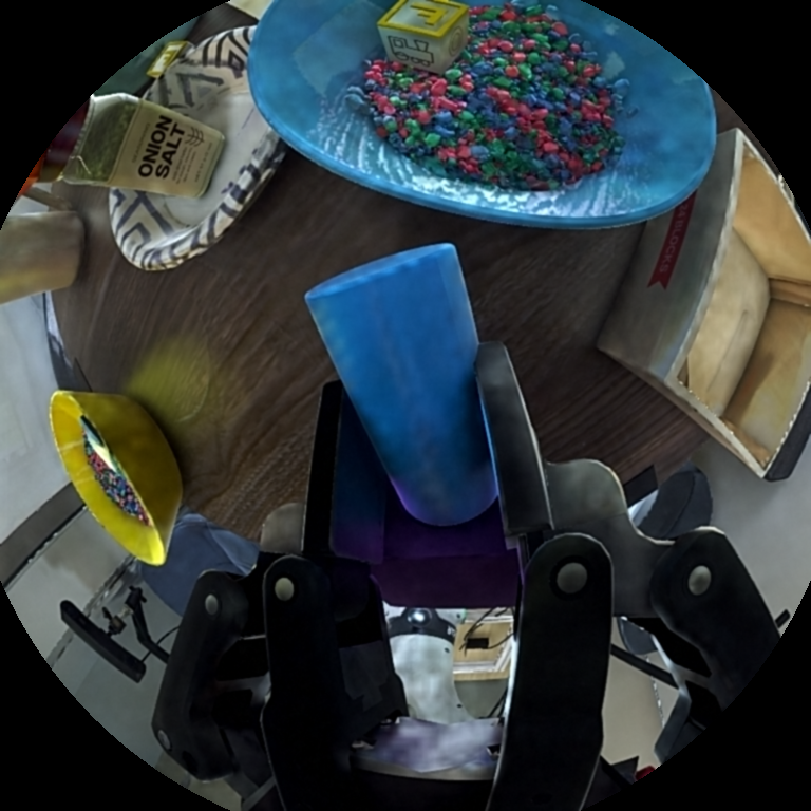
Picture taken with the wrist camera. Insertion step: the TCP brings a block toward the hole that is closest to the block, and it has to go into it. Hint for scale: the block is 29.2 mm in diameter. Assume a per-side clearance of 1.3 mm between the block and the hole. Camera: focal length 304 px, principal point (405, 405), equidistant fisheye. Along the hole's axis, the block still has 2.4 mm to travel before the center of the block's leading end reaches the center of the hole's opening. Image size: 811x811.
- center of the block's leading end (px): (450, 483)
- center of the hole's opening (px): (447, 481)
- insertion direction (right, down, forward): [0.29, 0.78, 0.56]
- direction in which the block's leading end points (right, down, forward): [0.30, 0.80, 0.52]
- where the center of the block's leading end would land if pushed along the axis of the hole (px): (452, 488)
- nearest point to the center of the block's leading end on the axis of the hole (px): (446, 476)

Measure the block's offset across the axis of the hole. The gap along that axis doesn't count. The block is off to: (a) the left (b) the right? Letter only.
b

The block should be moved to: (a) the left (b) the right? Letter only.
a

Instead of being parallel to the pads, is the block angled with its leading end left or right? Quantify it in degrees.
0°

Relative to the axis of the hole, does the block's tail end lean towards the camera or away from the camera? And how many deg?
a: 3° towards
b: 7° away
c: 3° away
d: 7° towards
c

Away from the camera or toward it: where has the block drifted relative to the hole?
Toward it
